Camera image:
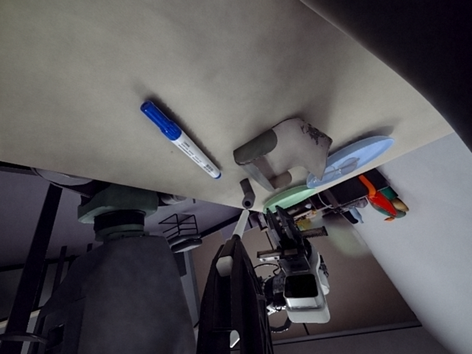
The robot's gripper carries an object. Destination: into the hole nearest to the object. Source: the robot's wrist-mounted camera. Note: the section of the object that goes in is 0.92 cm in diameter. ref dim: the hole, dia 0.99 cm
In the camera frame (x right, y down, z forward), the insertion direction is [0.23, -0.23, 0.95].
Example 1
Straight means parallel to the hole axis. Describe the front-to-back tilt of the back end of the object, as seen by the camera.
Leaning toward the camera

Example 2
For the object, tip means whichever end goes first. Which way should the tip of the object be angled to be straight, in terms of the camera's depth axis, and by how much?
Toward the camera, 6°
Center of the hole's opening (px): (247, 203)
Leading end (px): (246, 211)
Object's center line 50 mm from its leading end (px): (240, 227)
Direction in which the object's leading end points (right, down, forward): [0.21, -0.14, 0.97]
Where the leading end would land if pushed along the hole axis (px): (248, 204)
